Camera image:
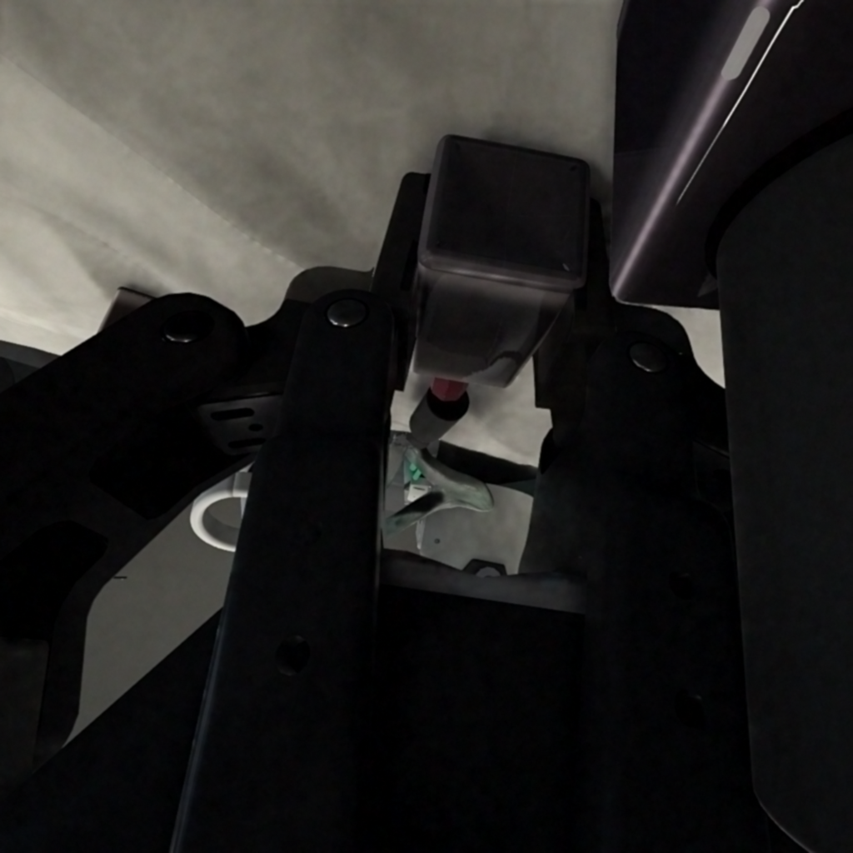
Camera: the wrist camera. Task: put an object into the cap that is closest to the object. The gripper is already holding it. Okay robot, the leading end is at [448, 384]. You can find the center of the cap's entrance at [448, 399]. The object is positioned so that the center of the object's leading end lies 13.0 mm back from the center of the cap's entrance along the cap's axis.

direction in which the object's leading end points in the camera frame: [-0.08, 0.28, 0.96]
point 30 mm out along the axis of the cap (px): [475, 366]
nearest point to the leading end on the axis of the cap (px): [458, 386]
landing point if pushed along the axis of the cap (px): [438, 397]
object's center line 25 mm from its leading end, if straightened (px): [472, 352]
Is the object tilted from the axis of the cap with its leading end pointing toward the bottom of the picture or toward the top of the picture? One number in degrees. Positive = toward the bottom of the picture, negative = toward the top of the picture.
0.1
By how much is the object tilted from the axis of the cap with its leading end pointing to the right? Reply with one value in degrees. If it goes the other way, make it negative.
8.5
